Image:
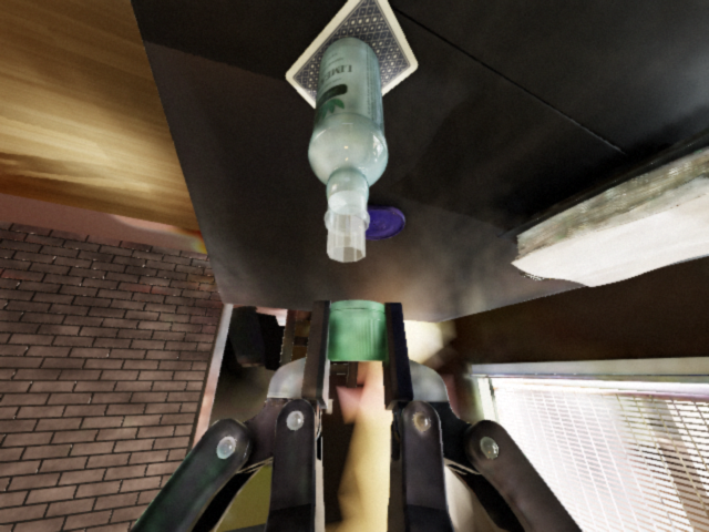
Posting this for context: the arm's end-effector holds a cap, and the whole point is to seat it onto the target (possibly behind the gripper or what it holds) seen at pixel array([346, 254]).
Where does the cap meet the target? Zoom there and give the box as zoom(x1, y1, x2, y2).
zoom(200, 150, 430, 380)
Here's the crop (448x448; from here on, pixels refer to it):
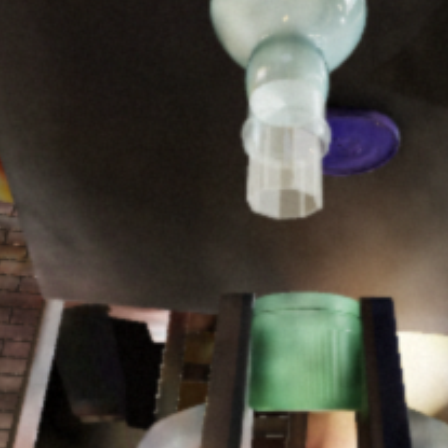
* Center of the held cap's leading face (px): (305, 305)
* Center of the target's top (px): (285, 203)
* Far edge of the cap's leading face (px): (304, 316)
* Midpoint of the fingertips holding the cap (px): (305, 314)
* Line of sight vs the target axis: 64°
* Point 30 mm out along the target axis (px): (282, 314)
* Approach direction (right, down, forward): [0.00, -0.92, 0.40]
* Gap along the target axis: 29.5 mm
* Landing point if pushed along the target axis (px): (305, 192)

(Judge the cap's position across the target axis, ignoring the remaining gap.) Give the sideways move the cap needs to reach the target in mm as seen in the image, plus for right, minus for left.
-5.3 mm

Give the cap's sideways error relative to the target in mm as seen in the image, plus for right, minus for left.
+5.3 mm

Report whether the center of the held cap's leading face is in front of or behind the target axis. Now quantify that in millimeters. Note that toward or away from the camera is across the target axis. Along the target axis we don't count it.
6.8 mm in front

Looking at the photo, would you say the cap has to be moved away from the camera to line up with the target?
Yes

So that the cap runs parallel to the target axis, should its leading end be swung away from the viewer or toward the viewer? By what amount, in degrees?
1° away
